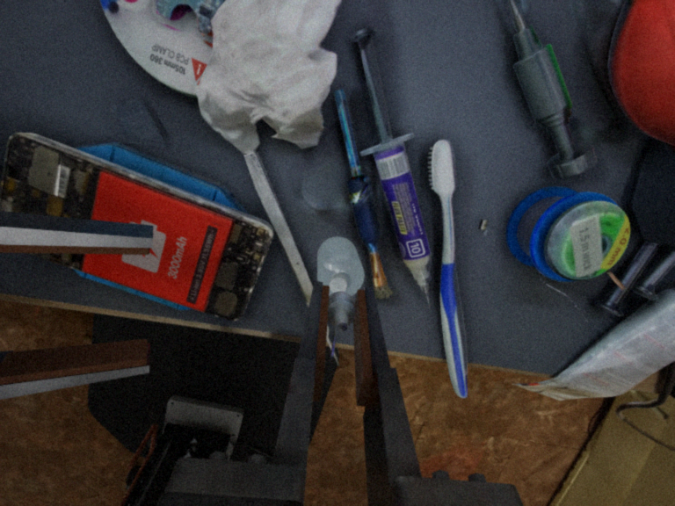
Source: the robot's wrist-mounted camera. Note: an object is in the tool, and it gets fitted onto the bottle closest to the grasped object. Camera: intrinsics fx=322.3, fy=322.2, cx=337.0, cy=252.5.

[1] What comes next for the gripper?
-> Move the object 3 mm away from the camera. Then slide it straight on.
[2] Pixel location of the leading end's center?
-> [340, 304]
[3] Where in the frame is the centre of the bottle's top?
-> [338, 285]
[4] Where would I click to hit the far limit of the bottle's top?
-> [338, 293]
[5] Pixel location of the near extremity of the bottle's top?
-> [337, 277]
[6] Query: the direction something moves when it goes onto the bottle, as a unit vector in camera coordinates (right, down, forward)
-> [-0.05, -0.32, 0.95]
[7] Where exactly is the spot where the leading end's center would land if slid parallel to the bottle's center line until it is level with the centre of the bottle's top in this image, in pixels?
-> [337, 280]
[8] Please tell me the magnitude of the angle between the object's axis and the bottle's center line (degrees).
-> 1.1
